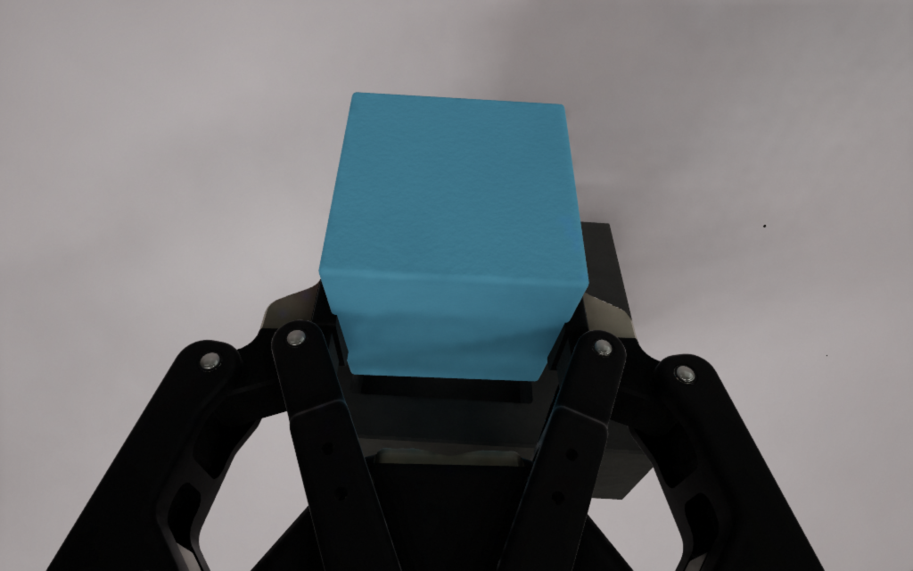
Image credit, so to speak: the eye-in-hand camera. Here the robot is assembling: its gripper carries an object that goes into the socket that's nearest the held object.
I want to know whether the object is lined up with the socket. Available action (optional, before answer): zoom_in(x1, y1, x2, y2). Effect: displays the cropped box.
zoom_in(210, 100, 640, 530)
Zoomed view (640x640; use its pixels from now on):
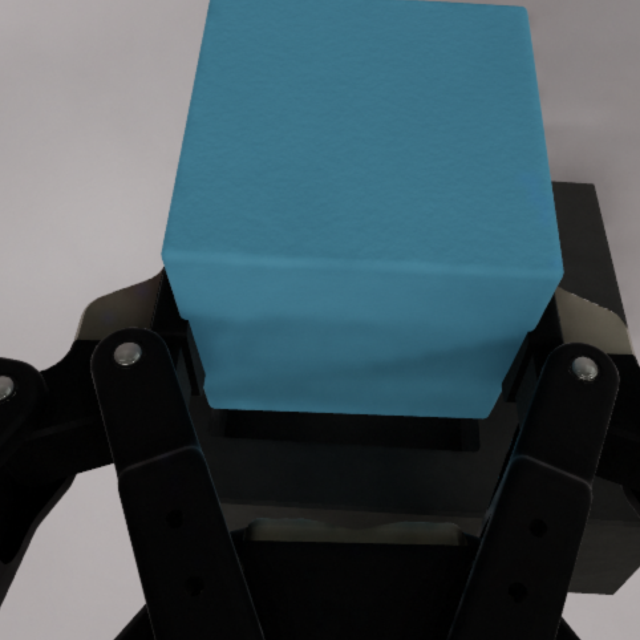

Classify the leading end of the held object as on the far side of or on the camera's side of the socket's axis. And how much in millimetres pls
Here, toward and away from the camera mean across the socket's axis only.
camera's side, 3.6 mm

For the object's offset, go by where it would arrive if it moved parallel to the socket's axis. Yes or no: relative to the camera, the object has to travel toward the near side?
No

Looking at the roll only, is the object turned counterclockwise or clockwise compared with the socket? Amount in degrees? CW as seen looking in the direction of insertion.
counterclockwise, 1°

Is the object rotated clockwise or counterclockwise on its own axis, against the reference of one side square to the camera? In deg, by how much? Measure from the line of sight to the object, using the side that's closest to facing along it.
counterclockwise, 2°

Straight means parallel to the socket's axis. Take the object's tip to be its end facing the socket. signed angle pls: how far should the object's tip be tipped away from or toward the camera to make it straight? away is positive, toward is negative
-9°

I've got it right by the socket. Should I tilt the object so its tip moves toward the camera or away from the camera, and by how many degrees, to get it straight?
Tip toward the camera, 9°

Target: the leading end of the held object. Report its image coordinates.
(353, 293)

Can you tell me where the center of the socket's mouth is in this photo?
(350, 332)

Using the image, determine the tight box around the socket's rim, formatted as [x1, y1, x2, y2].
[206, 233, 480, 452]

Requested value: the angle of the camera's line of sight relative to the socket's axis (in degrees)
36°

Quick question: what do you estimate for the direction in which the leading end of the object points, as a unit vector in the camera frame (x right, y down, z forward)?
[-0.06, 0.52, 0.85]

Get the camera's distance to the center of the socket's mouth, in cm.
19.6 cm

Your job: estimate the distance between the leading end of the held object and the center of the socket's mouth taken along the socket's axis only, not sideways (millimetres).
20.4 mm

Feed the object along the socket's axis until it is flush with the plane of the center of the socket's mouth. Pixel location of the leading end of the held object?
(349, 343)

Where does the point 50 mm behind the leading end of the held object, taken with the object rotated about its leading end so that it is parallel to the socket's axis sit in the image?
(366, 123)
